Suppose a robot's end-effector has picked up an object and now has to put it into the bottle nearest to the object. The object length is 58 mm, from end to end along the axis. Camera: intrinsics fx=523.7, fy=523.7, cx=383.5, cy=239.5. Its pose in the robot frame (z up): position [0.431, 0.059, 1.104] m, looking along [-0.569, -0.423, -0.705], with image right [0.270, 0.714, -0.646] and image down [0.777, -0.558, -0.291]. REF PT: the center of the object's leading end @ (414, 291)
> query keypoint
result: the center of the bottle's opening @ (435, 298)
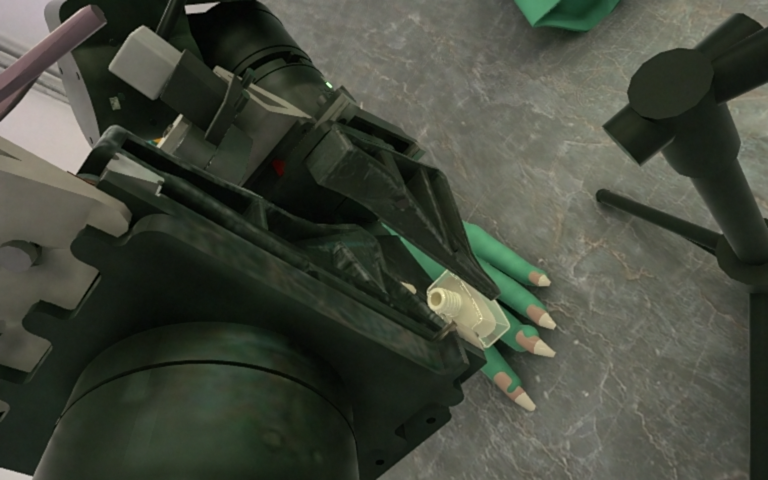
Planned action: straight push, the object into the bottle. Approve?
Yes. It's lined up and straight, so slide it straight in.
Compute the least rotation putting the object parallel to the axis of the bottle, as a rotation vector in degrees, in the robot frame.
[-1, 1, 0]
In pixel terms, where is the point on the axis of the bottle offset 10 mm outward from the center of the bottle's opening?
(423, 294)
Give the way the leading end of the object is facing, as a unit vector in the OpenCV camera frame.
[0.67, 0.30, 0.68]
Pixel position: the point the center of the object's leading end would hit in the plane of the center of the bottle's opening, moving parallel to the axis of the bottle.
(436, 299)
